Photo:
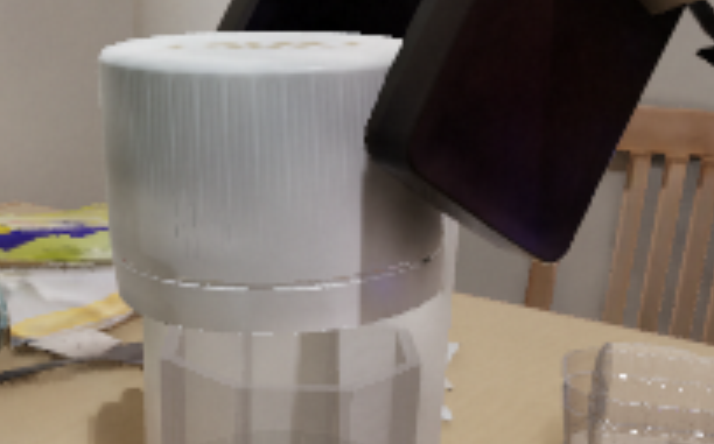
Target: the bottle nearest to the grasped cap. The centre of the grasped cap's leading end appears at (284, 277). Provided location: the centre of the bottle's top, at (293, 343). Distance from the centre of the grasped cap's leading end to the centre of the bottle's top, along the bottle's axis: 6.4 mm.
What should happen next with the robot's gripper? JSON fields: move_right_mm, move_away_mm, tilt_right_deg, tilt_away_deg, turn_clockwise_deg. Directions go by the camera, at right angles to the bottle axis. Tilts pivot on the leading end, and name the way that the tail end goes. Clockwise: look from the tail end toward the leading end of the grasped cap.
{"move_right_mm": 1.0, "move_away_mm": -1.4, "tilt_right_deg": 5, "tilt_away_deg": 1, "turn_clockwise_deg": 0}
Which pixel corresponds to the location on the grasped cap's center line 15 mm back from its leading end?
(274, 121)
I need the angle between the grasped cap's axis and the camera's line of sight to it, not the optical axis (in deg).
72.5
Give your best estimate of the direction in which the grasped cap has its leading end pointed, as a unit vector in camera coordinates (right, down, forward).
[-0.01, 0.90, 0.43]
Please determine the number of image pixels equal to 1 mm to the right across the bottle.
10.1
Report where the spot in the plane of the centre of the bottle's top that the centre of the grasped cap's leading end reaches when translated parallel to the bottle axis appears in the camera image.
(283, 338)
